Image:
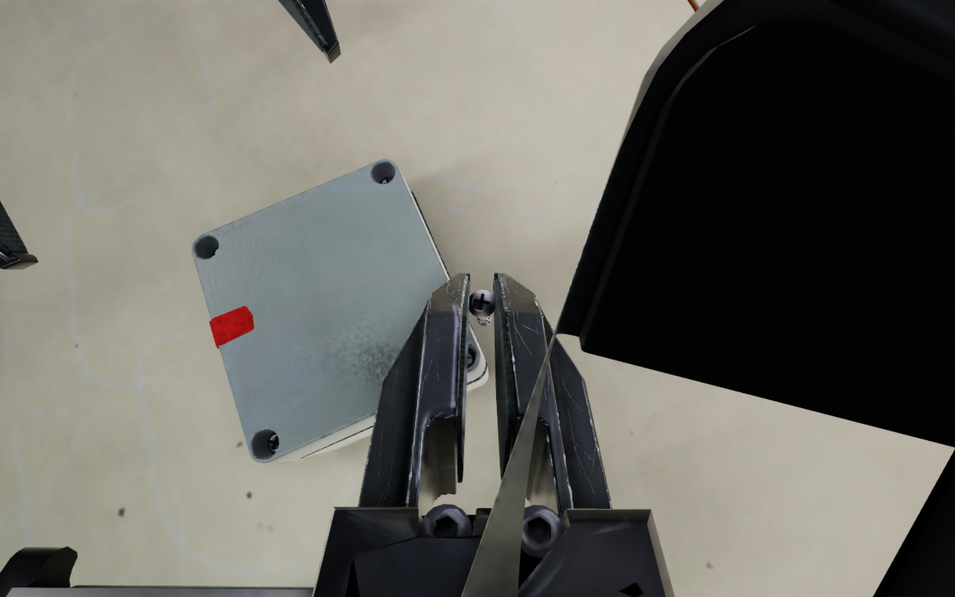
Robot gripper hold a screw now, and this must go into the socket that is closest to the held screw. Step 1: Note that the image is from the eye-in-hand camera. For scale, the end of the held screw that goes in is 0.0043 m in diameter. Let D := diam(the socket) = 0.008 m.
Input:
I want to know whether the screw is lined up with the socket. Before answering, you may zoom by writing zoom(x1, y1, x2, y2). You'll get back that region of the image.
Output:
zoom(400, 240, 560, 400)
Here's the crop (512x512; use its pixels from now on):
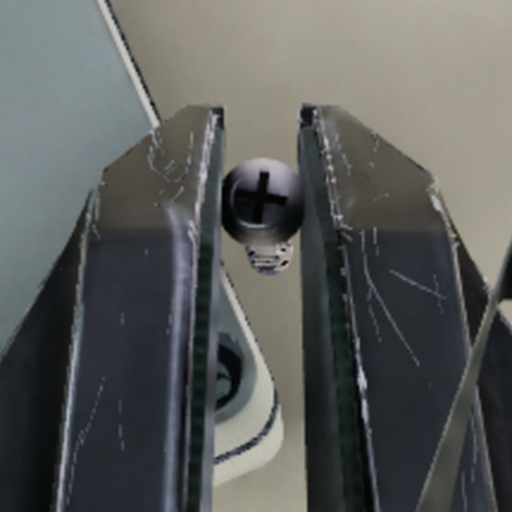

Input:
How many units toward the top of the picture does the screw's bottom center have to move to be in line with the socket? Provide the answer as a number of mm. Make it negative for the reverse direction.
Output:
-10.7

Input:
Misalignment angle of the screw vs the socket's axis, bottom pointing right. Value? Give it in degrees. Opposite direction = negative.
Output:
-0.7

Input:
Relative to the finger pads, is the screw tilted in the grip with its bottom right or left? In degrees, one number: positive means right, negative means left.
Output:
3.6

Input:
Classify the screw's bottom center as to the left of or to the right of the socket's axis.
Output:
right

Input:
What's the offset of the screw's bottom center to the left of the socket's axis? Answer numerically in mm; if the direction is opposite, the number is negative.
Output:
-6.8
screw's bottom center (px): x=270, y=255
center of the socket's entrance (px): x=198, y=369
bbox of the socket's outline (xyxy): [155, 326, 242, 414]
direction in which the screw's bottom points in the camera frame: [0.05, 0.24, 0.97]

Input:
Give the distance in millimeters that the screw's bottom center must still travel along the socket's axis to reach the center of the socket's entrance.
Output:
Hard to tell when looking along the axis: about 0 to 3 mm. A look from the side would help.
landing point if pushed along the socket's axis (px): x=270, y=256
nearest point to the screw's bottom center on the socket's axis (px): x=198, y=369
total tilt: 1.0°
